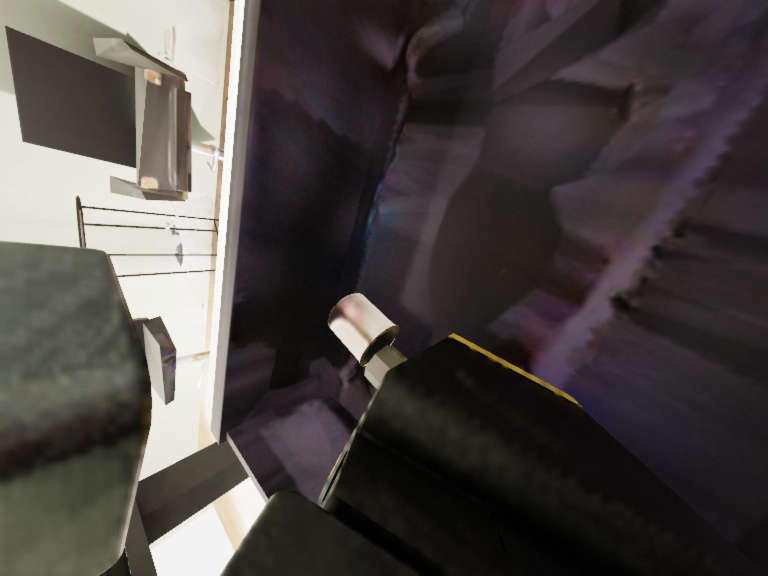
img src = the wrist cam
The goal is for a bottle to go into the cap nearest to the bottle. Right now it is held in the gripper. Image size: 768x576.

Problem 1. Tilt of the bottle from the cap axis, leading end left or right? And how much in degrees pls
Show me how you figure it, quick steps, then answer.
Leading end at (378, 360)
10 mm back along its center line: (395, 376)
If it were straight, that would be at (395, 377)
The difference has a component of 0.9 px right
At about 2.48 px/mm, that's 0.9 / 2.48 = 0.4 mm
Its tail end leans asin(0.4 / 10) = 2° that way, so its leading end points left
So: left, 2 degrees

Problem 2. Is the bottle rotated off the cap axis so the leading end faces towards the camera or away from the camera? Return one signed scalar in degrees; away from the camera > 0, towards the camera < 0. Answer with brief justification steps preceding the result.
If it were straight, the bottle would be seen about 74° from end-on
It's seen about 69° from end-on
Its tail end leans 74 - 69 = 5° towards the camera, so its leading end points away from the camera
So: 5

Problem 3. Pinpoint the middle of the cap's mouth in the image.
(380, 345)

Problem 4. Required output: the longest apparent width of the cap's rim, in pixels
44 px

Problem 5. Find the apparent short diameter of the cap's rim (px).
13 px

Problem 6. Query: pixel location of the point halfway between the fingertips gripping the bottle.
(437, 400)

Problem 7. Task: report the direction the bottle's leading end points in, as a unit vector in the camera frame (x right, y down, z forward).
[-0.68, -0.52, 0.51]

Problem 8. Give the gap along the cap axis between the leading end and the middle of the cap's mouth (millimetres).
3.5 mm

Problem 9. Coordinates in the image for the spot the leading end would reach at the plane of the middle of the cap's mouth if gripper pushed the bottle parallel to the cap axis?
(373, 354)
